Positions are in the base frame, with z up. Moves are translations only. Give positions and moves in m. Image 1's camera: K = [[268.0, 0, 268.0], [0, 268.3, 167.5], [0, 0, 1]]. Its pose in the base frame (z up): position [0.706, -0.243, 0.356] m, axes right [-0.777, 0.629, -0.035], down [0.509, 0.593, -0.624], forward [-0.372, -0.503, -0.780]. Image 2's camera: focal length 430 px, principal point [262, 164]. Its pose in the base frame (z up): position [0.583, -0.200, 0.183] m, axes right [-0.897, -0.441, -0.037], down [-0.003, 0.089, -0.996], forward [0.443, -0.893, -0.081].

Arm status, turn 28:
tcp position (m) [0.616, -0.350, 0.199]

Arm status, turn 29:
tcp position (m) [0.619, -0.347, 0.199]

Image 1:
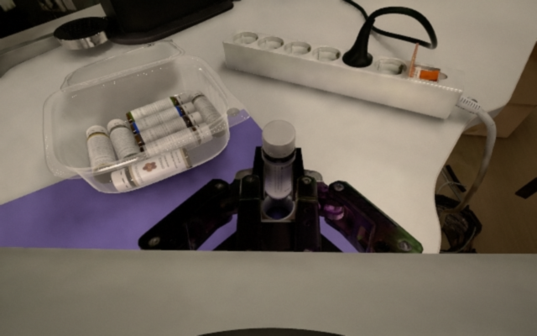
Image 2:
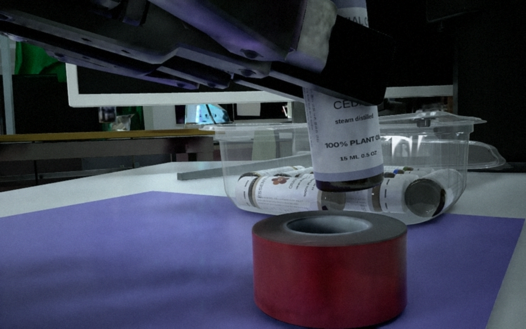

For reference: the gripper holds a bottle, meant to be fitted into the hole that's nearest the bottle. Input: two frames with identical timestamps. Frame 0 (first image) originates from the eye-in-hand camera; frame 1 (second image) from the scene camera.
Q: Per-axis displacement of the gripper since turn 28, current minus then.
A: [0.003, 0.003, 0.000]

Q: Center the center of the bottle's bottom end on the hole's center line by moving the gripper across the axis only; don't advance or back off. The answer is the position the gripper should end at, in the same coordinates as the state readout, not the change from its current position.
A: [0.625, -0.340, 0.199]

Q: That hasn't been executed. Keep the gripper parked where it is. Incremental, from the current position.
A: [0.000, 0.000, 0.000]
